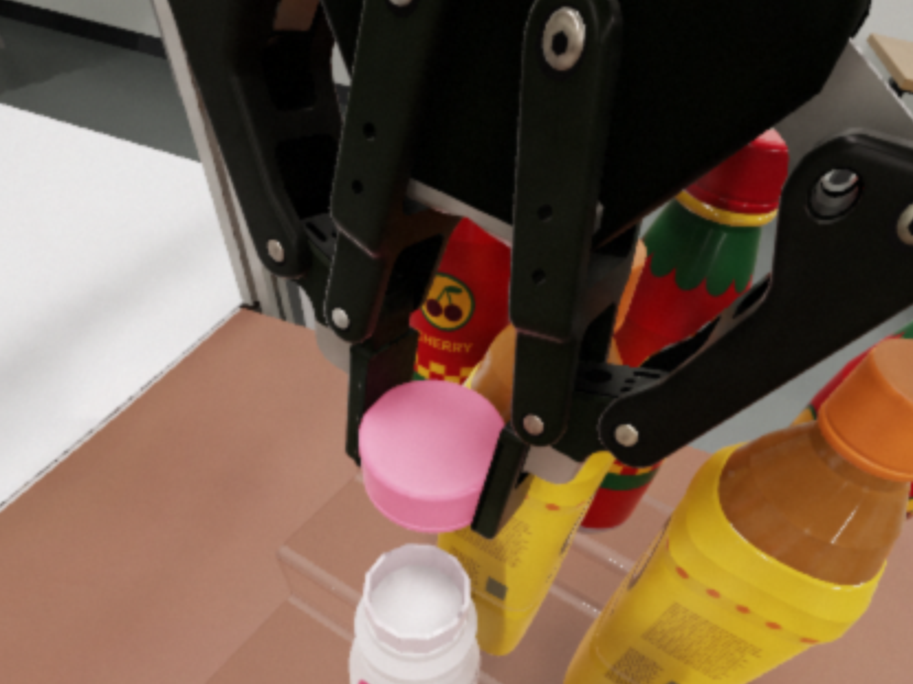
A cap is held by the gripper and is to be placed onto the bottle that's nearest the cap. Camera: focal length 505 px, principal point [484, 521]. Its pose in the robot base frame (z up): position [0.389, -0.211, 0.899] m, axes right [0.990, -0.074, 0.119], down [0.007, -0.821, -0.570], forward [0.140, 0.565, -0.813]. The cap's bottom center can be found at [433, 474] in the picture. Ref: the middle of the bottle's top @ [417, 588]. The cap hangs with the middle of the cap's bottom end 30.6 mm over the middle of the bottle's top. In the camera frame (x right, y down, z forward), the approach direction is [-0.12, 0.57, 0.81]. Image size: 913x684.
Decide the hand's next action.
Swing the cap's upper end 7.1° further from the camera, pivoting on its bottom. Move the cap 3 mm to the left and 22 mm nearer to the camera. Then slide it straight on.

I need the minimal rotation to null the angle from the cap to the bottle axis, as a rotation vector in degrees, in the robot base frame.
[-7, 1, 0]

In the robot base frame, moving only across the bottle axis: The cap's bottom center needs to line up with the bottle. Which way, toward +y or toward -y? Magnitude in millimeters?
-y, 21 mm

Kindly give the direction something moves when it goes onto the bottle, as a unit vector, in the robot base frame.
[0.00, 0.00, -1.00]
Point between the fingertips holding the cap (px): [433, 481]
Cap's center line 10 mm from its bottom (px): [433, 454]
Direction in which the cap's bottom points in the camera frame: [-0.11, 0.47, 0.88]
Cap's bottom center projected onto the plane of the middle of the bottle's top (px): [429, 532]
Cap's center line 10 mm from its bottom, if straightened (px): [434, 450]
